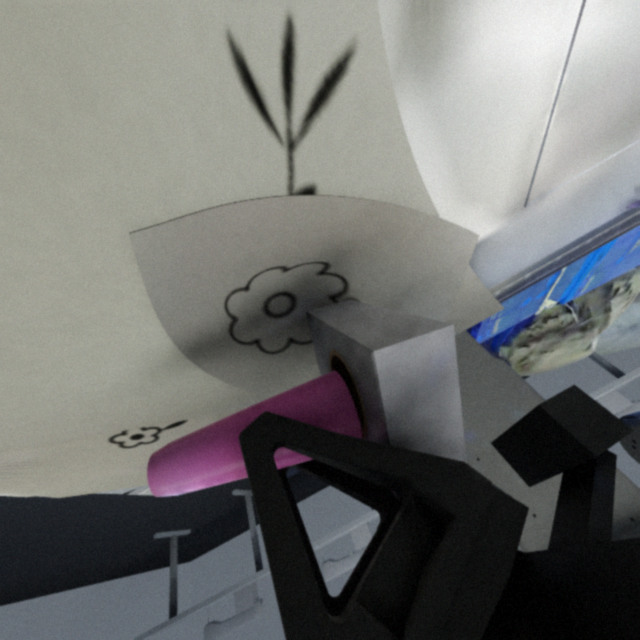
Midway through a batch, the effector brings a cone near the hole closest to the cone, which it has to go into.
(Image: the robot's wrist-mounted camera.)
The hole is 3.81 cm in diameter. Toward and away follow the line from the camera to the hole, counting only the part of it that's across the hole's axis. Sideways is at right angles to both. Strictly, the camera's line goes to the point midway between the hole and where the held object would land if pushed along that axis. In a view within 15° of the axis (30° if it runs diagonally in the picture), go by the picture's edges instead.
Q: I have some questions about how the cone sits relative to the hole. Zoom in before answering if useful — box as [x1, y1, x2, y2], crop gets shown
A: [70, 220, 460, 610]
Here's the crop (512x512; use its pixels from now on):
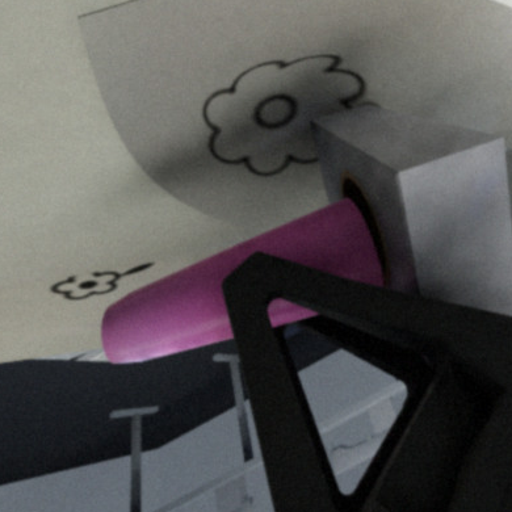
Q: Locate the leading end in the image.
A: [361, 245]
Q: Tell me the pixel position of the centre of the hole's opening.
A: [362, 226]
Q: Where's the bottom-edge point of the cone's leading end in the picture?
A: [379, 297]
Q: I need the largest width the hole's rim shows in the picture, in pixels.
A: 107 px
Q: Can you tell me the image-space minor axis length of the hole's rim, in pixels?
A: 25 px
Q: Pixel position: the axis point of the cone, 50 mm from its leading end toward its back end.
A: [225, 293]
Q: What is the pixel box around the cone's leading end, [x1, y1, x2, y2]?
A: [343, 197, 383, 297]
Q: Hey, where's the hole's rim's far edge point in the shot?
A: [352, 230]
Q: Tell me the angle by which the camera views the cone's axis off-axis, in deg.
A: 77°
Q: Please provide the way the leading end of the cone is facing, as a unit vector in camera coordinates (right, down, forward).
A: [0.94, -0.25, 0.23]
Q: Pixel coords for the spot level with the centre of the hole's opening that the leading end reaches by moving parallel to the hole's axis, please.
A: [368, 242]
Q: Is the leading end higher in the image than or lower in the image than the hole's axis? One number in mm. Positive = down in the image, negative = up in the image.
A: 6.4
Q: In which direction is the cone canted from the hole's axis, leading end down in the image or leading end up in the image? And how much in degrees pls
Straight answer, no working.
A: down, 1°
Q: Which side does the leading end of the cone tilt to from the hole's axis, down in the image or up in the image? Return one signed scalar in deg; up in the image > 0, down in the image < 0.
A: -1
